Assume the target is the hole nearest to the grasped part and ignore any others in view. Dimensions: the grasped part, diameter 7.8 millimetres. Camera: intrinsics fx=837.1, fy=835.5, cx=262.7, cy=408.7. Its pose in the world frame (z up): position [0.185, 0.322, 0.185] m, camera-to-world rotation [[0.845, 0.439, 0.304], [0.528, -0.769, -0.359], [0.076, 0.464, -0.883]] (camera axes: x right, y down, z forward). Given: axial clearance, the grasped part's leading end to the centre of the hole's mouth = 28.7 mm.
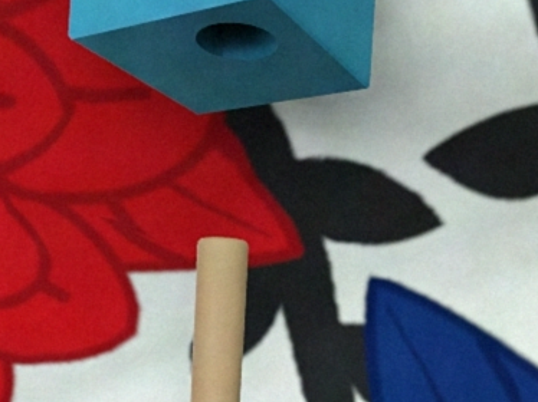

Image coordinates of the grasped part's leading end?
(223, 240)

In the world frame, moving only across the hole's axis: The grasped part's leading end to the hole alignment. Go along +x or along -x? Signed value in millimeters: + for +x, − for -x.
-1.0

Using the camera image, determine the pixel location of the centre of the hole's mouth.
(236, 42)

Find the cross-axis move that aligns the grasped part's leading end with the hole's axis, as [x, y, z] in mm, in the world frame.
[-1.0, 1.8, 3.9]

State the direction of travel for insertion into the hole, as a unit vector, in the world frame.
[-0.38, 0.80, -0.46]

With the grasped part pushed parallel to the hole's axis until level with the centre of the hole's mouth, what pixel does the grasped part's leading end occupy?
(235, 54)

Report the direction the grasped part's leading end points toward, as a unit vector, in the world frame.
[-0.42, 0.82, -0.39]

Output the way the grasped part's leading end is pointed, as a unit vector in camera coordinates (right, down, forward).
[0.05, -1.00, -0.08]

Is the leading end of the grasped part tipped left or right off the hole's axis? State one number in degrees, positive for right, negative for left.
-1

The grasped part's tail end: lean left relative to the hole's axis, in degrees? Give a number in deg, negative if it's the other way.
-1

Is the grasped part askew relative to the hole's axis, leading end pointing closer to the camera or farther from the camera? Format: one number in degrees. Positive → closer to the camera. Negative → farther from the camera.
5

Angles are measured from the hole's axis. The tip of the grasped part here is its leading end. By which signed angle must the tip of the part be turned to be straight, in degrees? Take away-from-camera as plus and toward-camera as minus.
+5°

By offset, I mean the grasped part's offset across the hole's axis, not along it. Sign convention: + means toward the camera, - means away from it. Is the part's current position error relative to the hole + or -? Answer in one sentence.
The error is -.

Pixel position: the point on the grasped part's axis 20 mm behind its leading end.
(216, 369)

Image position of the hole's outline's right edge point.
(278, 45)

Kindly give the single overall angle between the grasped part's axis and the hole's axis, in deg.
5 degrees
